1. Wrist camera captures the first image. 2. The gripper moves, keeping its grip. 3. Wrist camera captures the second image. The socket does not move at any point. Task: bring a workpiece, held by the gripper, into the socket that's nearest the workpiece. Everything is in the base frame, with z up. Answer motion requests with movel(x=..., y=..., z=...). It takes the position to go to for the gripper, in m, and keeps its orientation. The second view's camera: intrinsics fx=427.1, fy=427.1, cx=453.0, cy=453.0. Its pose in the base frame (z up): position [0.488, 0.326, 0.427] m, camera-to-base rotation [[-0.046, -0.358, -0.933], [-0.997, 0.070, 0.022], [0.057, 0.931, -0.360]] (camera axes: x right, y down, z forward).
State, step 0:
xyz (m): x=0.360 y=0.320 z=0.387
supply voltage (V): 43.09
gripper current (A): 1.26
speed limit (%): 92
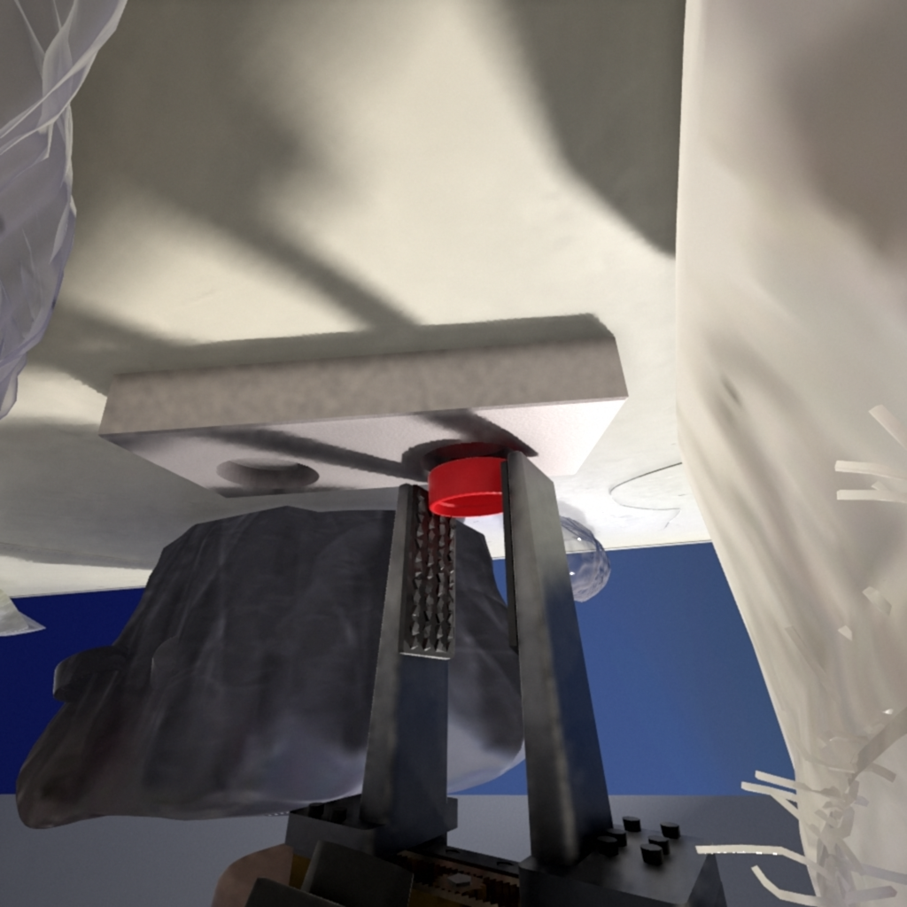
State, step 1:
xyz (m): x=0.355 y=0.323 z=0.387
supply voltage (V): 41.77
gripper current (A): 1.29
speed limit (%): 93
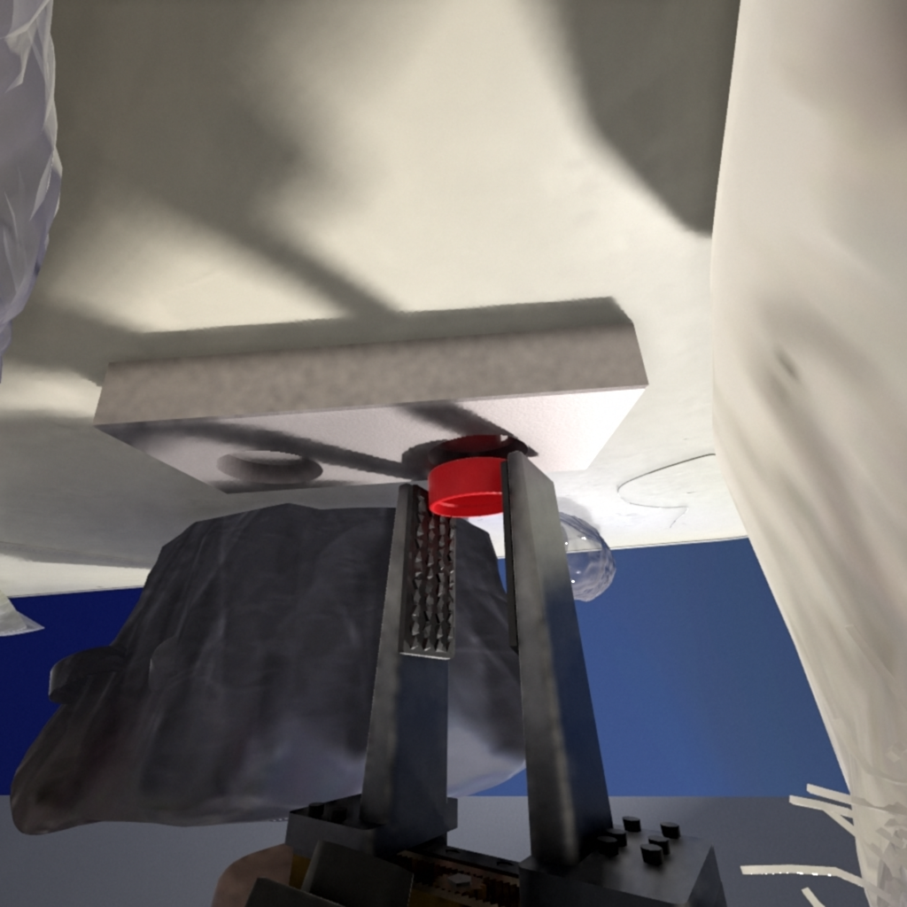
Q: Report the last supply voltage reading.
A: 41.77 V
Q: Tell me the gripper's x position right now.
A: 0.355 m
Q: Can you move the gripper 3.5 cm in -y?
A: movel(x=0.355, y=0.288, z=0.387)
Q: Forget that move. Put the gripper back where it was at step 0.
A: movel(x=0.360, y=0.320, z=0.387)
